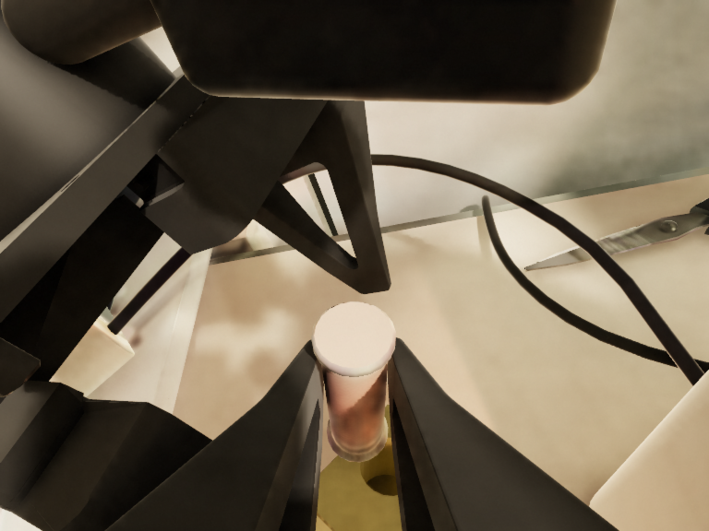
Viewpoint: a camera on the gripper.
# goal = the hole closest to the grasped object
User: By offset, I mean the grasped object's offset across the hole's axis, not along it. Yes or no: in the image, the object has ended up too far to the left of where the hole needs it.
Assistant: Yes
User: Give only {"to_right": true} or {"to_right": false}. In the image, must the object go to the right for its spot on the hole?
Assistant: {"to_right": true}
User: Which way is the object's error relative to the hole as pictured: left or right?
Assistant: Left
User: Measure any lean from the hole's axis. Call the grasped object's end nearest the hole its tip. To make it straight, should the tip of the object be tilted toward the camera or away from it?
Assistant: The tip should be tilted 9° toward the camera.
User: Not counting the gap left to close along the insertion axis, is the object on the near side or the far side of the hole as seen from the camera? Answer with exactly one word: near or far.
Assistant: near
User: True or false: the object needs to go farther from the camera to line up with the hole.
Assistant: True
